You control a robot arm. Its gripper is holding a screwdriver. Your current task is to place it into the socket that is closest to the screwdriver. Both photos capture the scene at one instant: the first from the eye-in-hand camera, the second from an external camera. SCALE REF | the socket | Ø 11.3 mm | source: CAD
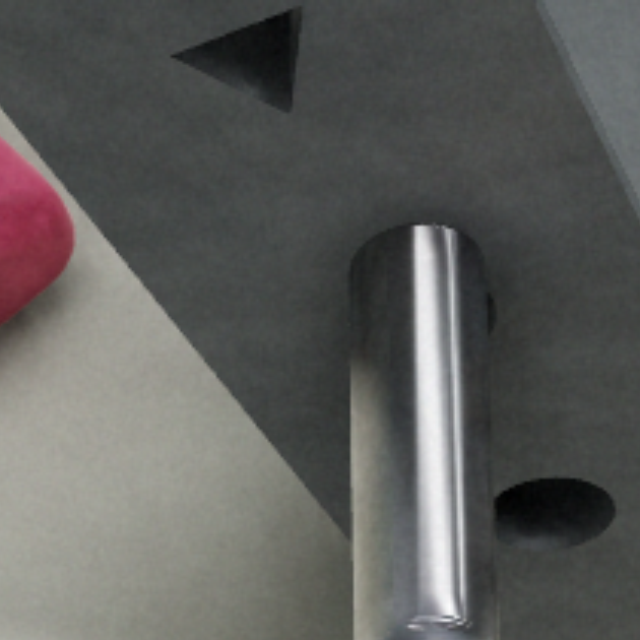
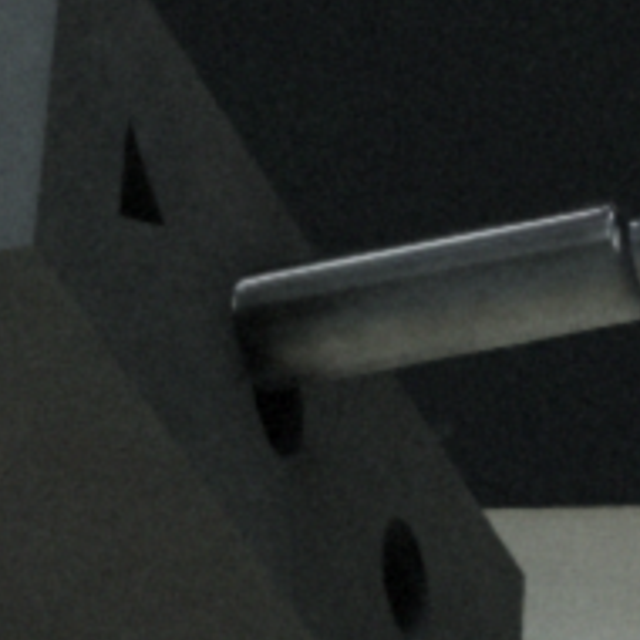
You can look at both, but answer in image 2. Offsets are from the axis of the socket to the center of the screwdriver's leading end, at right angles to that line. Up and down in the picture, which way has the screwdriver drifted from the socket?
Up
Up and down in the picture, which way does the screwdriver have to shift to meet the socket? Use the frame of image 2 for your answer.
Down
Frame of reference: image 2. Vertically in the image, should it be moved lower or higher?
Lower
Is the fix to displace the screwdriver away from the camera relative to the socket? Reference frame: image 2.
Yes
